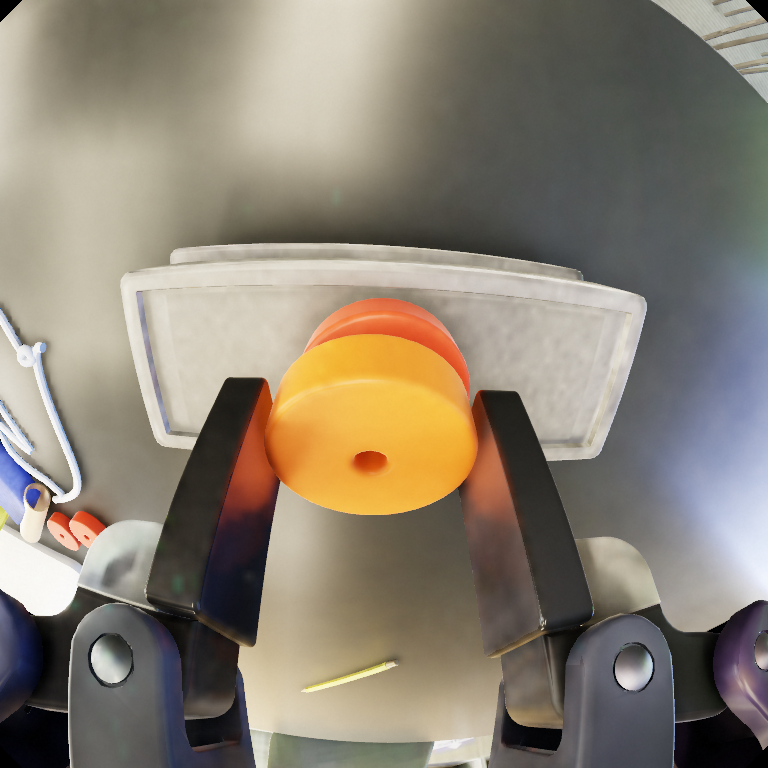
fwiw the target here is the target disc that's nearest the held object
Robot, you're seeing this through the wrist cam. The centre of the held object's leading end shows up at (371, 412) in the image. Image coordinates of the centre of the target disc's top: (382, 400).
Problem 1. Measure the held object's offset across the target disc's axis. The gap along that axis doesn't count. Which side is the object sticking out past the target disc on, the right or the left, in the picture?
left
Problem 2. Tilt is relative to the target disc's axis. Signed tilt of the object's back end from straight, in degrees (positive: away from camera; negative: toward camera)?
+13°
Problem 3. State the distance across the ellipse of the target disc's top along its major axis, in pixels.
179
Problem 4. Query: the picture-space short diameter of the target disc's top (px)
156
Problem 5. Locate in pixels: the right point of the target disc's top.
(471, 401)
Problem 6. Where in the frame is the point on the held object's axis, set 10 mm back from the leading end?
(370, 457)
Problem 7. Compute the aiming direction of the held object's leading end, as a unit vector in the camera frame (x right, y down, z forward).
[-0.01, -0.64, 0.77]
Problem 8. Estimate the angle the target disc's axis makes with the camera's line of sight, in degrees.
30
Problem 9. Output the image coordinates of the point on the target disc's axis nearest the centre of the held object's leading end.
(382, 411)
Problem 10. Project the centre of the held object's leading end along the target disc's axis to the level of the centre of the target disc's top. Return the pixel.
(372, 402)
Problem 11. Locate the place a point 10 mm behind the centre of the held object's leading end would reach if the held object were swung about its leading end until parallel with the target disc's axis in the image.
(370, 446)
